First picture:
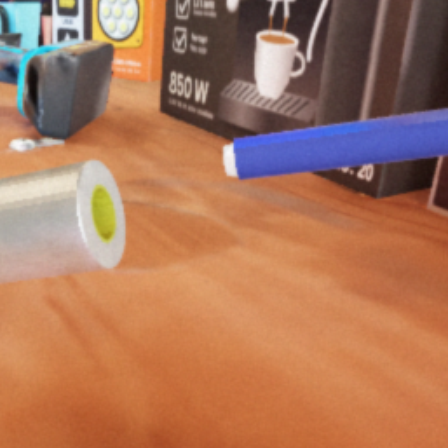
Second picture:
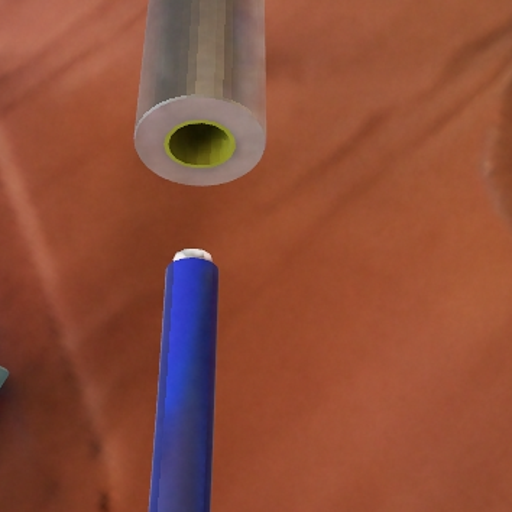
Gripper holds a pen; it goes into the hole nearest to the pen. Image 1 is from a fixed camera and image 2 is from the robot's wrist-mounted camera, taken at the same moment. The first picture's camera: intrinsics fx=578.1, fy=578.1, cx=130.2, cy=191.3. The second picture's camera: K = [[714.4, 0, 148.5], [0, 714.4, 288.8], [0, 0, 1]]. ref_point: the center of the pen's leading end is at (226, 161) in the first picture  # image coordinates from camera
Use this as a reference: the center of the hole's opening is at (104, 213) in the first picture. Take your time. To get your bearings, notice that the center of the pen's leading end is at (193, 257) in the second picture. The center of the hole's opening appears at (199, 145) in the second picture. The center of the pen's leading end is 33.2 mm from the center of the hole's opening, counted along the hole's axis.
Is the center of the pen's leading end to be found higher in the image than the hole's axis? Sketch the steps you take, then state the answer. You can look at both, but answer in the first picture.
Leading end at (226, 161), hole at (104, 213)
Gap along the axis ≈ 33.2 mm
Pushed straight in, it lands at (95, 185)
Its miss has a component of 29.1 px toward the top of the picture
Scale that way ≈ 4.0 px/mm
Offset = 29.1 / 4.0 = 7.3 mm
Final answer: Yes
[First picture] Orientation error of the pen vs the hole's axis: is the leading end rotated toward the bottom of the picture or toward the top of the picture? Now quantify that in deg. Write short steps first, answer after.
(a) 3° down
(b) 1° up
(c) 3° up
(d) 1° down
Leading end at (226, 161)
30 mm back along its center line: (367, 142)
If it were straight, that would be at (366, 134)
The difference has a component of 8.3 px toward the bottom of the picture
At about 4.76 px/mm, that's 8.3 / 4.76 = 1.7 mm
Its rear end leans asin(1.7 / 30) = 3° that way, so its leading end points toward the top of the picture
Final answer: c
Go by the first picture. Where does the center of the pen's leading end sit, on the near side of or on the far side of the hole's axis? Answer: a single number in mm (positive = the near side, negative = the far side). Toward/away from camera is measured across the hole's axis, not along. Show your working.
The first picture: leading end at (226, 161), hole at (104, 213)
The second picture: leading end at (193, 257), hole at (199, 145)
Let g be the gap along the axis, d the offset away from the first picture's camera, and s the offset downward in the first picture
s ≈ -7.3 mm
In the first picture it looks 29.4 mm out along the axis: 0.92 g + 0.4 d + 0.01 s = 29.4
In the second picture it looks -0.2 mm across the axis (right is positive): 0.95 d - 0.3 s = -0.2
Solving: g = 33.1 mm, d = -2.5 mm
Final answer: 2.5
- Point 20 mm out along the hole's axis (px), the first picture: (179, 200)
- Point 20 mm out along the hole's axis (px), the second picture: (195, 222)
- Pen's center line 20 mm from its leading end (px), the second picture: (186, 362)
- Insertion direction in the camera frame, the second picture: [0.07, -0.86, 0.50]
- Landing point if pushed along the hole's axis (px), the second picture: (199, 119)
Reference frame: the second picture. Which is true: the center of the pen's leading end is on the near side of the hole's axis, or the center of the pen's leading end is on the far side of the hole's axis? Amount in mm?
7.7 mm to the near side
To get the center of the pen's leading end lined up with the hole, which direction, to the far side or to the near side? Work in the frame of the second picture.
Far side
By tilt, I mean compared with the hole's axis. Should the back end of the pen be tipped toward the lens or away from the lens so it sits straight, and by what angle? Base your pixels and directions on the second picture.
Toward the lens, 3°
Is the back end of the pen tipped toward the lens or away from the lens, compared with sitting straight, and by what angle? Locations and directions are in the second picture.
Away from the lens, 3°
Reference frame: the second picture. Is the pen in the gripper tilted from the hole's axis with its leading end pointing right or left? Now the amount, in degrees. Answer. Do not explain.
1° right
